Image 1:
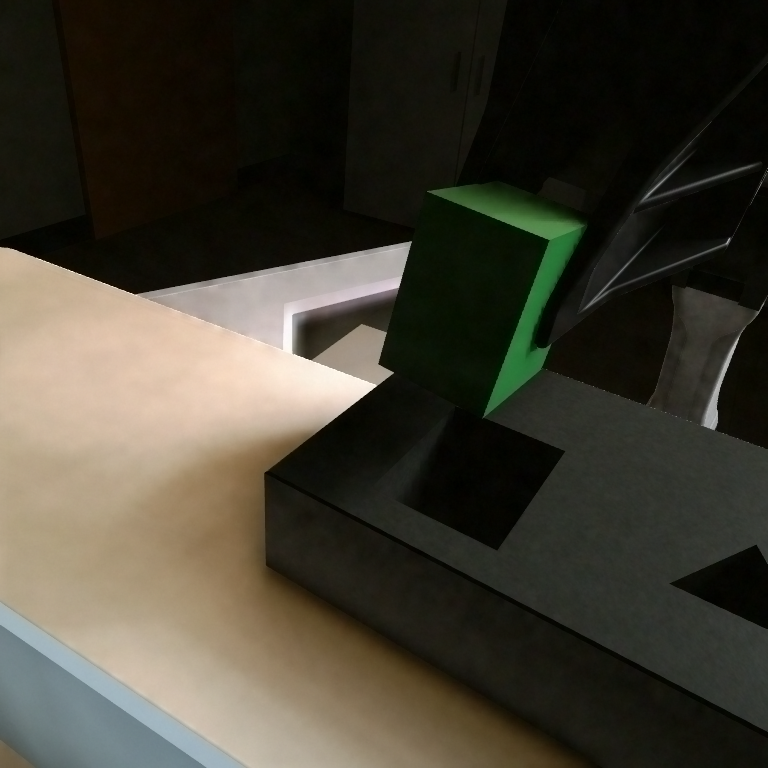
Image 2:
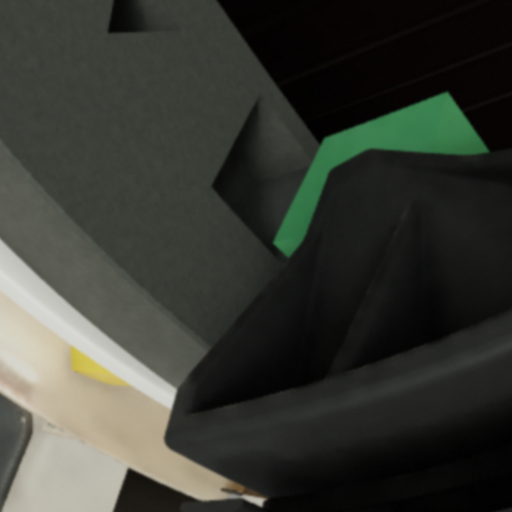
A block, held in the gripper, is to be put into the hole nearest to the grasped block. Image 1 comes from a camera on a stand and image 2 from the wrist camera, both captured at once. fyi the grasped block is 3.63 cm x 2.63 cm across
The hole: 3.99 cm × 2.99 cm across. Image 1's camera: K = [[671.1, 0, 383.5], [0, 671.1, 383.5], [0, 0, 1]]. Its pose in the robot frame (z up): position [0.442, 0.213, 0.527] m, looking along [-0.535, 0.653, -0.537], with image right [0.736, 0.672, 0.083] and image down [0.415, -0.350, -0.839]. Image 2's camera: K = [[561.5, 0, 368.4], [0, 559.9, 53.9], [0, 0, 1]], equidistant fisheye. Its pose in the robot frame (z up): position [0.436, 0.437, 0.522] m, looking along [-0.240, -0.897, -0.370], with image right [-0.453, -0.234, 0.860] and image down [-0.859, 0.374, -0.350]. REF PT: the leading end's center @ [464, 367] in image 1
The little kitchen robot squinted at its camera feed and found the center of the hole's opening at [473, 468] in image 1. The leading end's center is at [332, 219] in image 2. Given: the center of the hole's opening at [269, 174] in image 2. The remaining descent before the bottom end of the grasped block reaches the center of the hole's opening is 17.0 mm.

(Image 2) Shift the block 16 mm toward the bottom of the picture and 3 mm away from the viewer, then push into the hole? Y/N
No. That move goes the wrong way. Tilt the block's rear end 10° away from the viewer, pivoting on its leading end. Shift the block 16 mm toward the top of the picture and 3 mm away from the viewer. Then slide it straight in.
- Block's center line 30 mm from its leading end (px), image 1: [506, 246]
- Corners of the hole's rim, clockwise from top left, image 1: [370, 487], [455, 406], [565, 451], [497, 550]
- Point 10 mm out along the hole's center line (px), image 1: [480, 433]
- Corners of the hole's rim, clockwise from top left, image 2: [260, 92], [314, 164], [280, 262], [211, 186]
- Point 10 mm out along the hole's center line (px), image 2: [298, 165]
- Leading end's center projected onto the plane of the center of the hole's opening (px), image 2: [280, 232]
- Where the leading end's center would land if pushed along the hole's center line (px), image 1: [454, 425]
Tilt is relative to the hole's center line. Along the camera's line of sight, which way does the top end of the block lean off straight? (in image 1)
Away from the camera
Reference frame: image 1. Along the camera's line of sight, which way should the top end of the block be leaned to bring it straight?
Toward the camera
